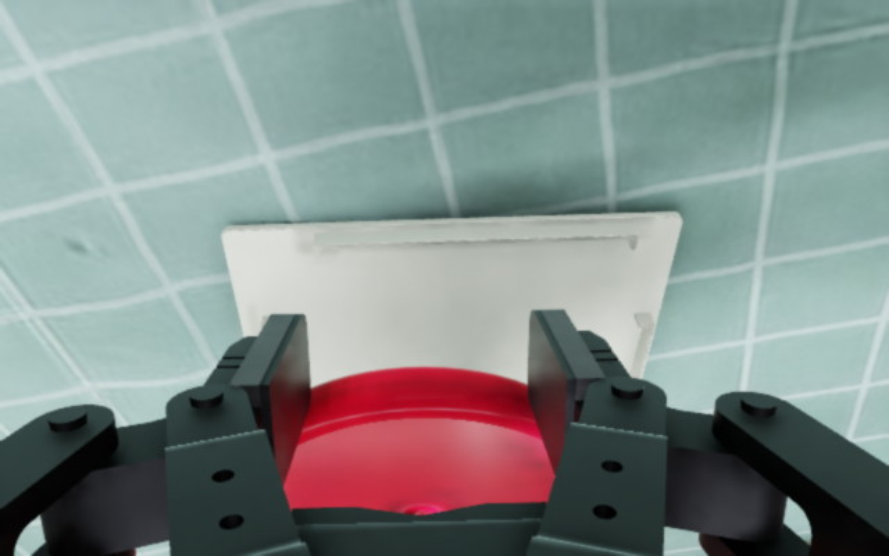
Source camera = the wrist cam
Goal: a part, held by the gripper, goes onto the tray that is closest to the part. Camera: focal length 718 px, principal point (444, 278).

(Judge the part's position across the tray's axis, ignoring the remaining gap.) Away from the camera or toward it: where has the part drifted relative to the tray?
Toward it
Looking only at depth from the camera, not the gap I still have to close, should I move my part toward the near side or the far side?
Toward the far side.
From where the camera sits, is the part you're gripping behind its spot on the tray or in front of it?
In front
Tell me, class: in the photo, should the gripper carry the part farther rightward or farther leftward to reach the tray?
It should carry it farther rightward.
